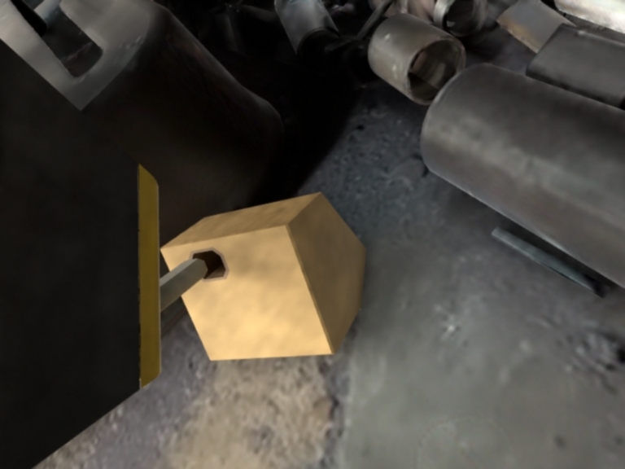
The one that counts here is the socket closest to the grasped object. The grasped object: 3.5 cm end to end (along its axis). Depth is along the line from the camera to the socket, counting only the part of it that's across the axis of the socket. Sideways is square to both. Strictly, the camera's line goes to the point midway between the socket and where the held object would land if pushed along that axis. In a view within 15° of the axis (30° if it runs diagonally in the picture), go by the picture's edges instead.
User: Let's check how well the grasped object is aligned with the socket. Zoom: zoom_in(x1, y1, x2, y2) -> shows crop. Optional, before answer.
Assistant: zoom_in(150, 210, 260, 320)
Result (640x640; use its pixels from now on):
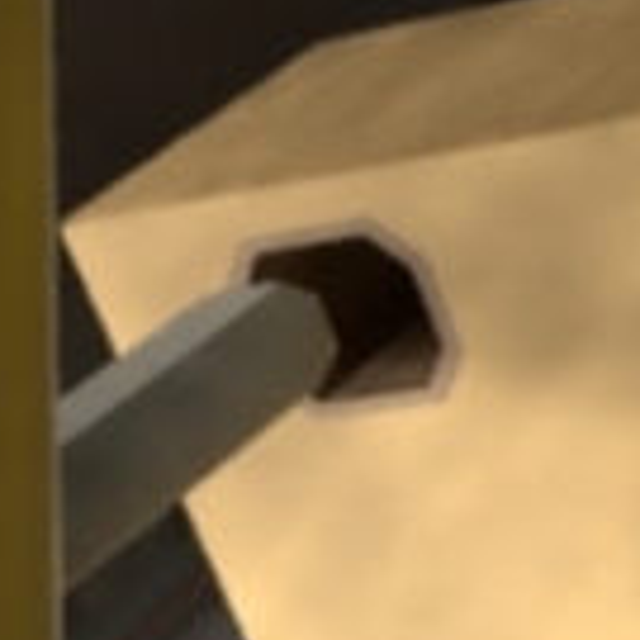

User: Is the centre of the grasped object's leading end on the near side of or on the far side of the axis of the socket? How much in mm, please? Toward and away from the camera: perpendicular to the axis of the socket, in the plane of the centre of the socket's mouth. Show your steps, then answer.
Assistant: Leading end at [282, 325], socket at [342, 320]
Gap along the axis ≈ 4.4 mm
Pushed straight in, it lands at [333, 283]
Its miss has a component of 17.9 px to the near side
Scale that way ≈ 15.38 px/mm
Offset = 17.9 / 15.38 = 1.2 mm
=> Near side, 1.2 mm

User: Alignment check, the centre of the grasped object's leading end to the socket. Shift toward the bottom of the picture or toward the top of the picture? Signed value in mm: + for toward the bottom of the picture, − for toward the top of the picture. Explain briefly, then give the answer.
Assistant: Leading end at [282, 325], socket at [342, 320]
Gap along the axis ≈ 4.4 mm
Pushed straight in, it lands at [333, 283]
Its miss has a component of 34.7 px toward the top of the picture
Scale that way ≈ 20.94 px/mm
Offset = 34.7 / 20.94 = 1.7 mm
=> +1.7

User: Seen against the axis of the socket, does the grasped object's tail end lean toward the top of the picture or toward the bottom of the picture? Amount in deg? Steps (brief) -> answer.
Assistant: Leading end at [282, 325]
10 mm back along its center line: [154, 422]
If it were straight, that would be at [155, 429]
The difference has a component of 5.8 px toward the top of the picture
At about 22.98 px/mm, that's 5.8 / 22.98 = 0.3 mm
Its tail end leans asin(0.3 / 10) = 2° that way, so its leading end points toward the bottom of the picture
=> Up, 2 deg

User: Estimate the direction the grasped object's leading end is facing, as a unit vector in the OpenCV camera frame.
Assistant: [0.37, -0.37, 0.85]

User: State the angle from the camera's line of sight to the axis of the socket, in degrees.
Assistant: 44 deg
